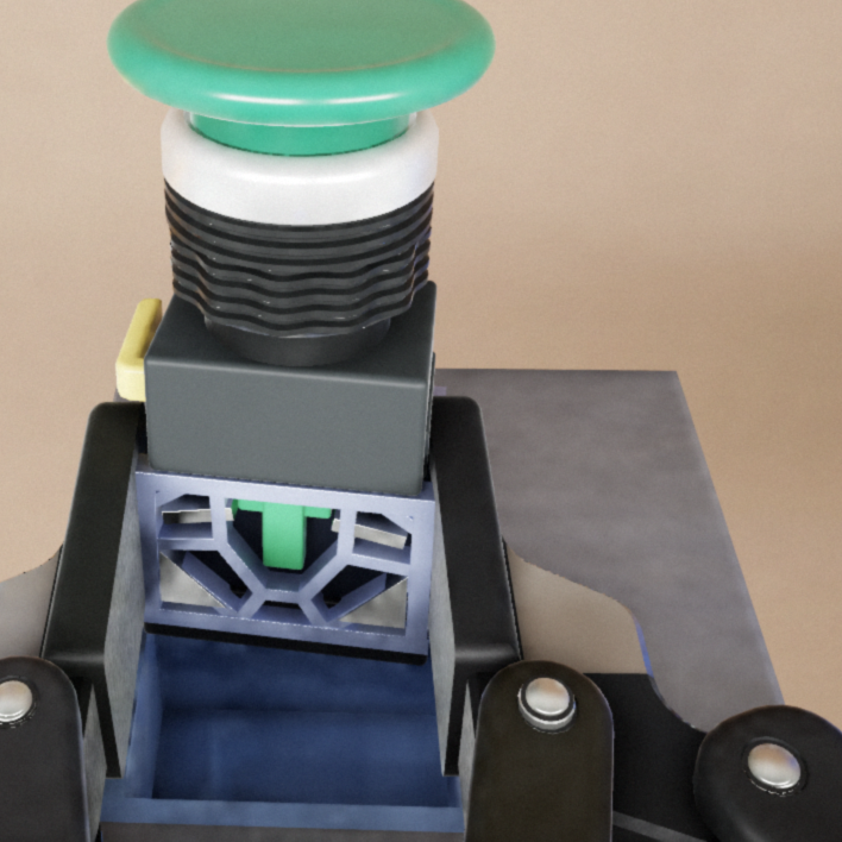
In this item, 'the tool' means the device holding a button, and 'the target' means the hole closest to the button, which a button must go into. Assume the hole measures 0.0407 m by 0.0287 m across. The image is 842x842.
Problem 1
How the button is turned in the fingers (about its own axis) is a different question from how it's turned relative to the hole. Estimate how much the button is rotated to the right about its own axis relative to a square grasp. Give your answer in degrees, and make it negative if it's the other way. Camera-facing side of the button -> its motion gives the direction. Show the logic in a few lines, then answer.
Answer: Across its leading end, its midline runs from x=162, y=576 to x=431, y=606
Square in the fingers, that would run from x=159, y=588 to x=430, y=594
So it's rolled about 8° to the left
Final answer: -8
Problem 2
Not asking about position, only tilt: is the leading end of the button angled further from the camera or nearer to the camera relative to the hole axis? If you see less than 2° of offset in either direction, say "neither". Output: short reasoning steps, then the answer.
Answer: Leading end at x=294, y=591
50 mm back along its center line: x=298, y=247
If it were straight, that would be at x=288, y=279
The difference has a component of 35.3 px further from the camera
At about 5.34 px/mm, that's 35.3 / 5.34 = 6.6 mm
Its rear end leans asin(6.6 / 50) = 8° that way, so its leading end points nearer to the camera
Final answer: Nearer
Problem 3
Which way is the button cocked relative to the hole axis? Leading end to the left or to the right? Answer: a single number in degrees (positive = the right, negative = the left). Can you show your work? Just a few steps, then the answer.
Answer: Leading end at x=294, y=591
50 mm back along its center line: x=298, y=247
If it were straight, that would be at x=288, y=279
The difference has a component of 11.1 px to the right
At about 9.14 px/mm, that's 11.1 / 9.14 = 1.2 mm
Its rear end leans asin(1.2 / 50) = 1° that way, so its leading end points to the left
Final answer: -1
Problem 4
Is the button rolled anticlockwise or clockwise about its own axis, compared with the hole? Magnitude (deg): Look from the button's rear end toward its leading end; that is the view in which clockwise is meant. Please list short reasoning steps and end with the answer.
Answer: Across its leading end, its midline runs from x=162, y=576 to x=431, y=606
Matched to the hole, that would run from x=159, y=586 to x=430, y=595
So it's rolled about 6° clockwise
Final answer: 6° clockwise
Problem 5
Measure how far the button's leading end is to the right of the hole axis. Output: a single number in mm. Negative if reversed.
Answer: 0.0
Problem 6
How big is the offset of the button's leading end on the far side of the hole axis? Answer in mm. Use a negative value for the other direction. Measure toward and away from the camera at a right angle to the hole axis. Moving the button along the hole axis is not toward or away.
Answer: 9.4
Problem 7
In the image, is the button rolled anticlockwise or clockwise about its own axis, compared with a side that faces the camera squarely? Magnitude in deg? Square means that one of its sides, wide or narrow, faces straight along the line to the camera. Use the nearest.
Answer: 8° clockwise
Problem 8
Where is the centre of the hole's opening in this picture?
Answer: x=297, y=698
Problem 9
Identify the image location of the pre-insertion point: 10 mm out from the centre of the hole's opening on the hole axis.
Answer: x=296, y=647
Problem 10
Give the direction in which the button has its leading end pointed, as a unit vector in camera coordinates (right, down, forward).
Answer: [0.00, 0.89, 0.45]
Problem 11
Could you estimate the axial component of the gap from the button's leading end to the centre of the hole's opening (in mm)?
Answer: 9.1
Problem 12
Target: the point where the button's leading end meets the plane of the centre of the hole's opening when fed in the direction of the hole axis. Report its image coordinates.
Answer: x=295, y=637
